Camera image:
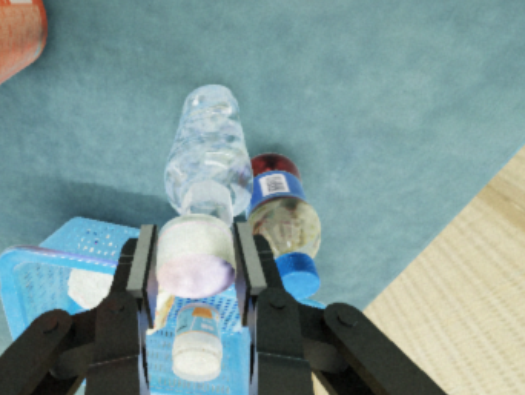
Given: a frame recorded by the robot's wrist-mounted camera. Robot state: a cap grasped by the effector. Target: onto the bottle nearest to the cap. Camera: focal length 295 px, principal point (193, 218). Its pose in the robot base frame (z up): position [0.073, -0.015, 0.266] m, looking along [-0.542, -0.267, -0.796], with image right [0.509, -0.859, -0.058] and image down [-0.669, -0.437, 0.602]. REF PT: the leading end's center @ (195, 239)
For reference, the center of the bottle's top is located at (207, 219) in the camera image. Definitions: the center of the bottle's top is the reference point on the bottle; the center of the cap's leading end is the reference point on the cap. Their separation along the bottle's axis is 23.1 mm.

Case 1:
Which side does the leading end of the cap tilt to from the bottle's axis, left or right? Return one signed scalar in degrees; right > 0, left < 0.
-5

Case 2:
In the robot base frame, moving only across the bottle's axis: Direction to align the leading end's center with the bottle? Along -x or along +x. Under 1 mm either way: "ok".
-x

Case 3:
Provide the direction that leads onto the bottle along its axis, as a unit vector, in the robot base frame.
[0.00, 0.00, -1.00]

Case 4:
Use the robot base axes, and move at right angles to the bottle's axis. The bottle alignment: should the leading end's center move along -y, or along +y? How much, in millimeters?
-y, 7.4 mm

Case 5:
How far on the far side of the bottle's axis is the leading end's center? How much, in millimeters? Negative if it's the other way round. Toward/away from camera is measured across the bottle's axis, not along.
-5.9

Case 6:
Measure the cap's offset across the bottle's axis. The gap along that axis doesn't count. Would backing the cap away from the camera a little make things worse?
No

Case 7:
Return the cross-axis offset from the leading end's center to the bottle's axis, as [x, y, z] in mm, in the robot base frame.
[-2.6, -7.4, 0.0]

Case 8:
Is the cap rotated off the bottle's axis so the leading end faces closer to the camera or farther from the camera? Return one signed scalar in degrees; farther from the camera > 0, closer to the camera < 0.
-8

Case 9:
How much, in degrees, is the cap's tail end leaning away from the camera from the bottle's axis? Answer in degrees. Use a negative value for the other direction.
8

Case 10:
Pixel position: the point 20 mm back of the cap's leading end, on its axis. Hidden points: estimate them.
(196, 278)

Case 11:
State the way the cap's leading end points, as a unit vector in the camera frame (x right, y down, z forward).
[-0.02, -0.70, 0.71]
